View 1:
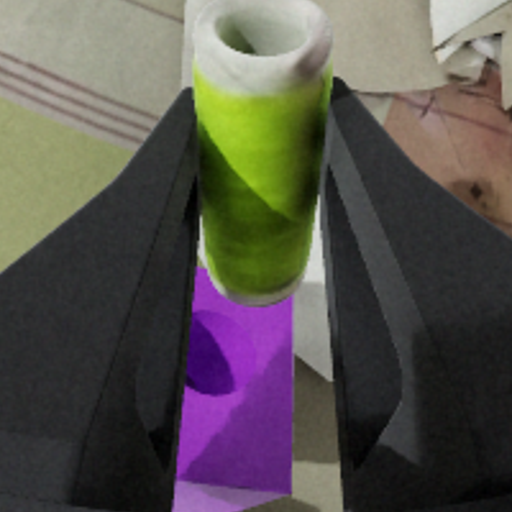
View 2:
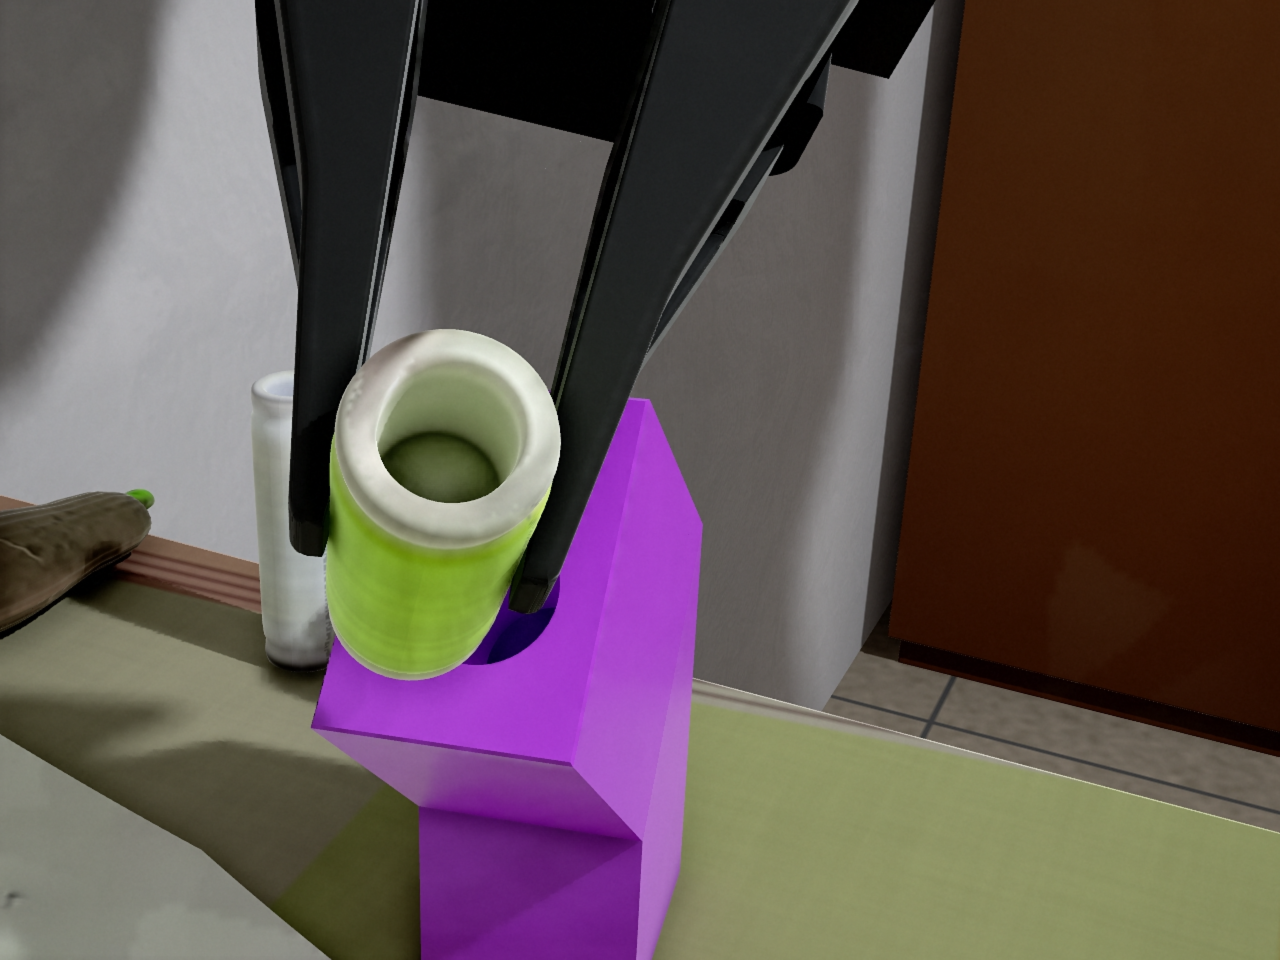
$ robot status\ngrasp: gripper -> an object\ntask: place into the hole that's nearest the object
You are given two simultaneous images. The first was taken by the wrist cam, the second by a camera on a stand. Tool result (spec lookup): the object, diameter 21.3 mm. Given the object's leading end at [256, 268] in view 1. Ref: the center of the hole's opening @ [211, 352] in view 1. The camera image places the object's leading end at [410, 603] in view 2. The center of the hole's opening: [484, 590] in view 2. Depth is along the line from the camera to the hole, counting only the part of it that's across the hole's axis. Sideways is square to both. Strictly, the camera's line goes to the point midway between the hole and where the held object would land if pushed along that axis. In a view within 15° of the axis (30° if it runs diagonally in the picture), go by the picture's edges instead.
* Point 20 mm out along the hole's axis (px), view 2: [442, 538]
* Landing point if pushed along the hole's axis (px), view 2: [465, 661]

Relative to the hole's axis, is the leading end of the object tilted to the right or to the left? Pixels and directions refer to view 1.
Right
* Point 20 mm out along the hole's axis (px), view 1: [245, 320]
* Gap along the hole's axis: 25 mm
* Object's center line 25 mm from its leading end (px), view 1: [259, 198]
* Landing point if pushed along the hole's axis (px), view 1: [215, 313]

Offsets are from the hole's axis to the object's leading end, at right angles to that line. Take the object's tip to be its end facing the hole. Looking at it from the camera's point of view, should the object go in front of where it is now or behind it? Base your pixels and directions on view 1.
front

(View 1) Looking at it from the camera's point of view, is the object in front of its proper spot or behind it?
behind
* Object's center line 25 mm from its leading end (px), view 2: [422, 549]
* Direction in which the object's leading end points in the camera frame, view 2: [-0.18, 0.31, 0.93]

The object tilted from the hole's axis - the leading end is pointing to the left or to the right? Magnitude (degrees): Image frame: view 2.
22 degrees left

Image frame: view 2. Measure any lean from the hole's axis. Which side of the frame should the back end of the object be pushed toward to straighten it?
Left

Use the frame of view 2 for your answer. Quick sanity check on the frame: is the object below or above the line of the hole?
Below
